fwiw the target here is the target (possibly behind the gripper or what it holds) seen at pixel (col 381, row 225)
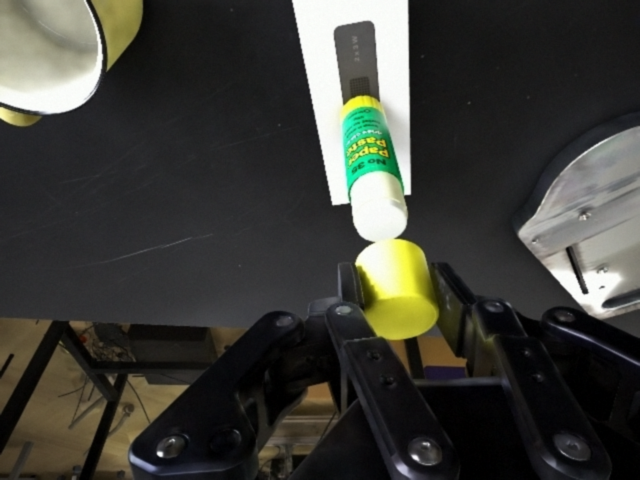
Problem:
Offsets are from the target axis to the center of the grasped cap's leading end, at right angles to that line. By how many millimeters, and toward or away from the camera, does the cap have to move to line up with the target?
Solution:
1.6 mm away from the camera.
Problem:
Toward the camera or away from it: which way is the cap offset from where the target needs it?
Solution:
Toward
